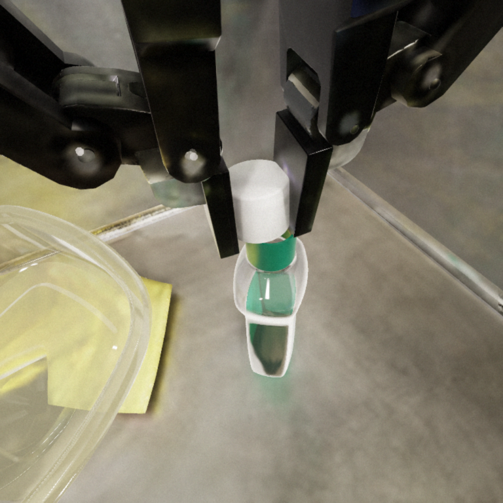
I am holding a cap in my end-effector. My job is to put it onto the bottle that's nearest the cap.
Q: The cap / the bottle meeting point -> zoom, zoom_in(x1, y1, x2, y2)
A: zoom_in(190, 150, 310, 270)
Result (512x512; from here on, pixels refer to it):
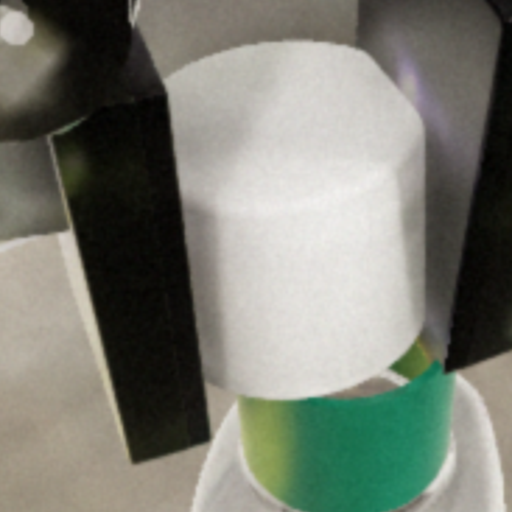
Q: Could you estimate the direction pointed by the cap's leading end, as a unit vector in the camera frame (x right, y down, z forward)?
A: [0.11, 0.67, 0.73]
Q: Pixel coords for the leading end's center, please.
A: x=294, y=304
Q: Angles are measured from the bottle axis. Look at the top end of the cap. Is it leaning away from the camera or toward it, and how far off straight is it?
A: Away from the camera, 4 degrees
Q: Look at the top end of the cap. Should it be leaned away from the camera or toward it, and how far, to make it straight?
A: Toward the camera, 4 degrees
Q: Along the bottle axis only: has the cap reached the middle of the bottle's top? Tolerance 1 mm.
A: Yes
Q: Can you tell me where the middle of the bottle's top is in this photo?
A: x=343, y=316
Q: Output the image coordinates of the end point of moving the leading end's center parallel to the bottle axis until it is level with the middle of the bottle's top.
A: x=294, y=312
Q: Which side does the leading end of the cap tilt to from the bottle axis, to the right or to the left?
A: Right
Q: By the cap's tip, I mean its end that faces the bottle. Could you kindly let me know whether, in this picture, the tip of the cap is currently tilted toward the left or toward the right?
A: The tip is tilted toward the right.
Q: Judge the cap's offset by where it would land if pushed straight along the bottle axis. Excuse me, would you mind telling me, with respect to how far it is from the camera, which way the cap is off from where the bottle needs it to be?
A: Too far from the camera
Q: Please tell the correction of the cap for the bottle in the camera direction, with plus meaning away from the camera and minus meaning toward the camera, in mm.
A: -1 mm
